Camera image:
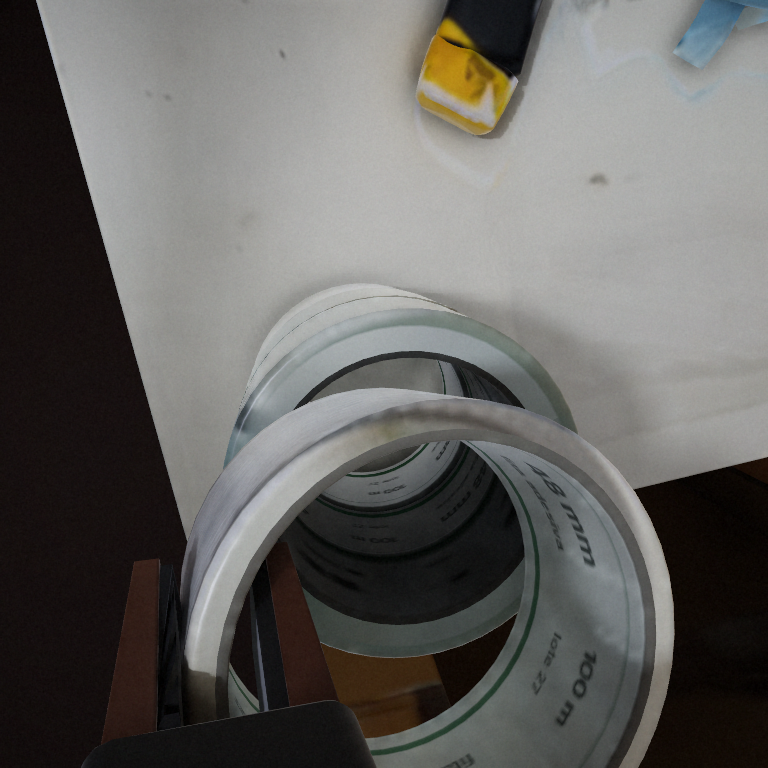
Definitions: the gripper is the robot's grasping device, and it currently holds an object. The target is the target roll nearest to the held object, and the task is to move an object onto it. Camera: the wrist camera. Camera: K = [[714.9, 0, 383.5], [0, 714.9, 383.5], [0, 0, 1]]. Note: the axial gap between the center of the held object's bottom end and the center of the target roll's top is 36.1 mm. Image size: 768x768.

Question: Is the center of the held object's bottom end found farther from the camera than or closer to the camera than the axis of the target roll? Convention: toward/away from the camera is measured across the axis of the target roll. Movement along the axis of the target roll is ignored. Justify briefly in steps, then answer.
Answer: Leading end at (378, 578), target roll at (408, 493)
Gap along the axis ≈ 36.1 mm
Pushed straight on, it lands at (363, 520)
Its miss has a component of 10.5 px farther from the camera
Scale that way ≈ 3.3 px/mm
Offset = 10.5 / 3.3 = 3.2 mm
Answer: Farther
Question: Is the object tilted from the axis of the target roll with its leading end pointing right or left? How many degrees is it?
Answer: Left, 11 degrees
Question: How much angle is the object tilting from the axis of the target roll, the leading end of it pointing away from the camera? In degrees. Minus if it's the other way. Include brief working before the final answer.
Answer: Leading end at (378, 578)
30 mm back along its center line: (420, 624)
If it were straight, that would be at (396, 648)
The difference has a component of 12.8 px closer to the camera
At about 4.61 px/mm, that's 12.8 / 4.61 = 2.8 mm
Its tail end leans asin(2.8 / 30) = 5° that way, so its leading end points farther from the camera
Answer: 5
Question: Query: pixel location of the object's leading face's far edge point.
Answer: (442, 743)
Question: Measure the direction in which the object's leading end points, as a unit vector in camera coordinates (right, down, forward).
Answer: [-0.28, -0.04, 0.96]
